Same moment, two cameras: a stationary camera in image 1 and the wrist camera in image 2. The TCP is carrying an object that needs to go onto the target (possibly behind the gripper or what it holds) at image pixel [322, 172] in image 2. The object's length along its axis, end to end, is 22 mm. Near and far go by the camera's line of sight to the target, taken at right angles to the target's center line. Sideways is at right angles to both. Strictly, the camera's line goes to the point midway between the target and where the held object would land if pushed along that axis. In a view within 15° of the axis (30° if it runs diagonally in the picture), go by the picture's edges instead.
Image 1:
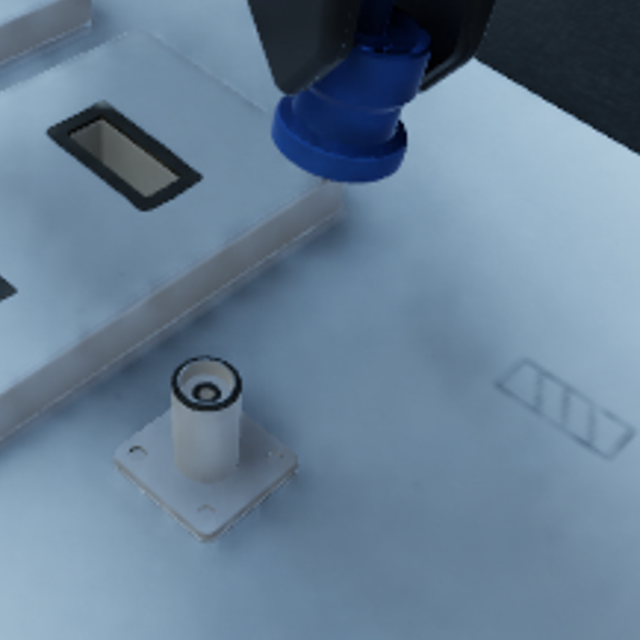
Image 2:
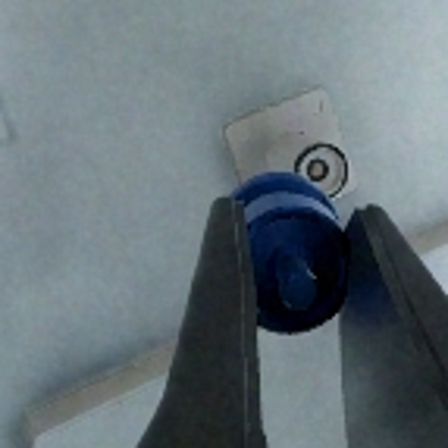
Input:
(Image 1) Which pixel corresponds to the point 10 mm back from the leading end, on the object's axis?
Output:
(358, 66)

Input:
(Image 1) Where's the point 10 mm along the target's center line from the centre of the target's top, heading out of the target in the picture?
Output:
(207, 324)

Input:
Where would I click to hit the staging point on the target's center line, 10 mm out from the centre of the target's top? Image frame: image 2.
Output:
(344, 183)

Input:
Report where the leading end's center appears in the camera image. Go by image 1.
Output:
(335, 146)

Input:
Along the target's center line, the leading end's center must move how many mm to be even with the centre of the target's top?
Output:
29.9 mm

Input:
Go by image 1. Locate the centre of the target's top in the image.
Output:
(206, 381)

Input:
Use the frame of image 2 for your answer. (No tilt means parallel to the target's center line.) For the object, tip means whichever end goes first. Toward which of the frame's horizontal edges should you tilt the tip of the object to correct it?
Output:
Toward the bottom edge

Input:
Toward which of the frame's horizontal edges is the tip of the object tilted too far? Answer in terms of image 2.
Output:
Toward the top edge

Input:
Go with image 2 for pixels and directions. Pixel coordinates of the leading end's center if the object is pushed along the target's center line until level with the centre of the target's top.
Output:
(219, 190)

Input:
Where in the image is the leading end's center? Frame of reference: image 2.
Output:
(276, 233)

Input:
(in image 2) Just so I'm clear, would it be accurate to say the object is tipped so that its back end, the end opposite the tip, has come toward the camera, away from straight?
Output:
Yes

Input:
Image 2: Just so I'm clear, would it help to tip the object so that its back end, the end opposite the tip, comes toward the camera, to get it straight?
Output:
No

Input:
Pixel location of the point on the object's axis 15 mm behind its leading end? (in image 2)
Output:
(291, 270)

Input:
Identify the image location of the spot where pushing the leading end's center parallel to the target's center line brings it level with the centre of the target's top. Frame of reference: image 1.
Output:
(312, 333)

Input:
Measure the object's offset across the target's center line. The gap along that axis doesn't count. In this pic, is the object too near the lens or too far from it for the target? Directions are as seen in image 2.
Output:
Too near

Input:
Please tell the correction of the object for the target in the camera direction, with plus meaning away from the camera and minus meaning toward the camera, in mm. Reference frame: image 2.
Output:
+12.0 mm

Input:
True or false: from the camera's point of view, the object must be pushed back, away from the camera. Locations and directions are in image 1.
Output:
False
